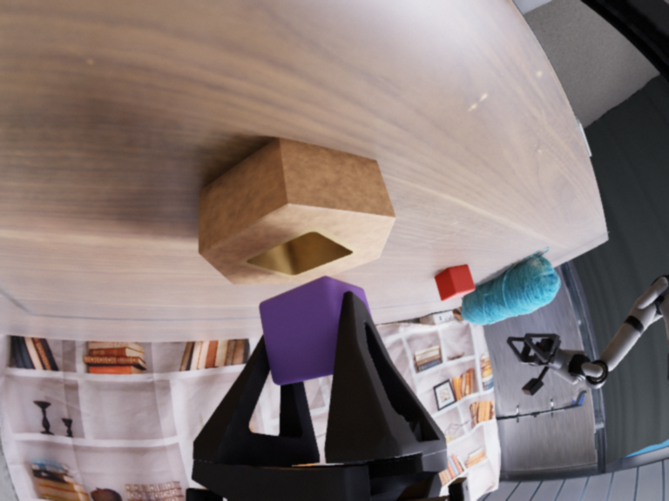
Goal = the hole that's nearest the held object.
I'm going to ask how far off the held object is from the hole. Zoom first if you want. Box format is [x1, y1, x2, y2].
[200, 150, 470, 420]
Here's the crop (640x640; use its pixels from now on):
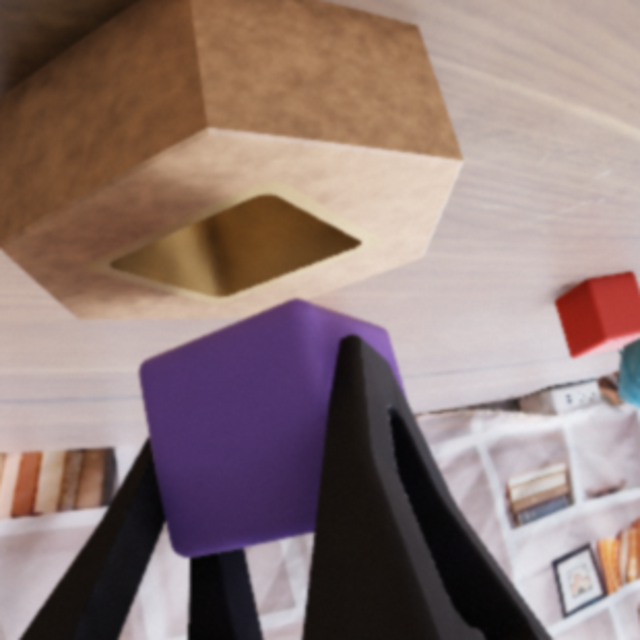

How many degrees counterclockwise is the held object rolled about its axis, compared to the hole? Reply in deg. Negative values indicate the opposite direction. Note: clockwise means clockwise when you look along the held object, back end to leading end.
0
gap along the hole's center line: 21.1 mm

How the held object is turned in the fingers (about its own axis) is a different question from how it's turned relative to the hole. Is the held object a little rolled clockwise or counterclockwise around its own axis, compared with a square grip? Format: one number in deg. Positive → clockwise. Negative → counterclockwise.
0
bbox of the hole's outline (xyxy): [102, 190, 366, 299]
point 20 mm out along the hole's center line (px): (254, 339)
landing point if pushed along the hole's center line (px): (250, 252)
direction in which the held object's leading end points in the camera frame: [-0.23, -0.89, 0.39]
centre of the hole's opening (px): (240, 254)
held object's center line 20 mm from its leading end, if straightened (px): (283, 432)

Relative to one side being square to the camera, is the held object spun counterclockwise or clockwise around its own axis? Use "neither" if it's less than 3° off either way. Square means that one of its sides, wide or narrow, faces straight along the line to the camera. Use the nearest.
counterclockwise
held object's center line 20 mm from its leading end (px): (286, 431)
